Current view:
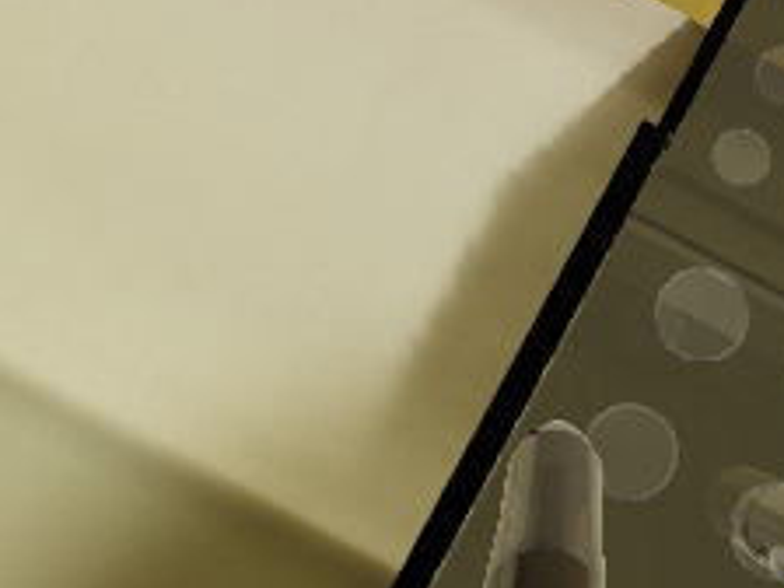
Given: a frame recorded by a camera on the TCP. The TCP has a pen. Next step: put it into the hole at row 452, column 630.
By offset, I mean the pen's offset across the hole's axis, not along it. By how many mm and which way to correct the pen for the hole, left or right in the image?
9 mm right

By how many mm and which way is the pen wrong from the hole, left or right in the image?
9 mm left

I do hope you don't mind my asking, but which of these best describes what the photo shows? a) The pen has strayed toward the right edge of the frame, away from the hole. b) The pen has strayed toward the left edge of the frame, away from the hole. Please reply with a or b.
b

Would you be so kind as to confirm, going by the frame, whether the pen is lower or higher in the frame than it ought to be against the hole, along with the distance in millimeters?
Higher, 2 mm

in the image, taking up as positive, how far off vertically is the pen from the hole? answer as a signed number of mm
+2 mm

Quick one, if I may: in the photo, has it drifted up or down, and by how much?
Up, 2 mm

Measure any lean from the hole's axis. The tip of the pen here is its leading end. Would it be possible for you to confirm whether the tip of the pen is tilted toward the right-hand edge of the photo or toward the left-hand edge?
It is tilted toward the right-hand edge.

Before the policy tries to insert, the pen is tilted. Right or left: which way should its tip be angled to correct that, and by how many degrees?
Left, 2 degrees

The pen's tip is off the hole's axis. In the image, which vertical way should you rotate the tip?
Down
